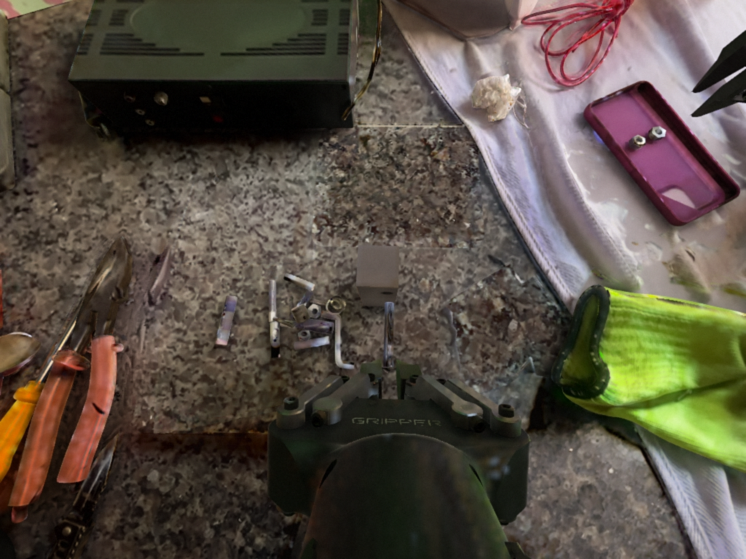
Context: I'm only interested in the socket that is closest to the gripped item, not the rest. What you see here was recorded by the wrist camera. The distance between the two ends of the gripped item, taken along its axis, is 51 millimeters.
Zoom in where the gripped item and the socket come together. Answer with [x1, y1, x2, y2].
[330, 270, 430, 370]
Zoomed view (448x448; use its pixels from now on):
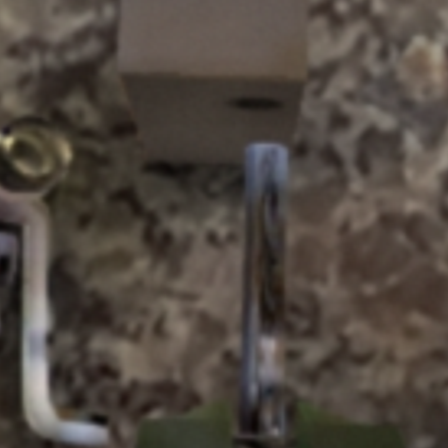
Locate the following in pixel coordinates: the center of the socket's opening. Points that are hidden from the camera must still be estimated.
(255, 104)
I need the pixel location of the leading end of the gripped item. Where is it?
(266, 147)
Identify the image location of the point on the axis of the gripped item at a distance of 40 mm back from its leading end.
(262, 392)
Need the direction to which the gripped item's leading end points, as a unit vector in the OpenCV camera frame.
[0.03, -0.97, 0.26]
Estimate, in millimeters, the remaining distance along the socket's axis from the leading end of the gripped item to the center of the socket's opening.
7.9 mm
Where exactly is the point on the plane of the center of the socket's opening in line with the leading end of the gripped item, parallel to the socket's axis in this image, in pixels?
(268, 101)
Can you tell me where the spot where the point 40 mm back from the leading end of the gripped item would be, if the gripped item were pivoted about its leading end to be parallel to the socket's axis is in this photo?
(260, 392)
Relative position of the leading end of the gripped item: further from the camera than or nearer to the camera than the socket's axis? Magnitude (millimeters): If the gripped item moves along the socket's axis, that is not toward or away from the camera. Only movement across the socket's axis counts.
Unclear from this view: probably between 11.0 mm nearer and 0.0 mm. I'd look again from closer, or from another side.
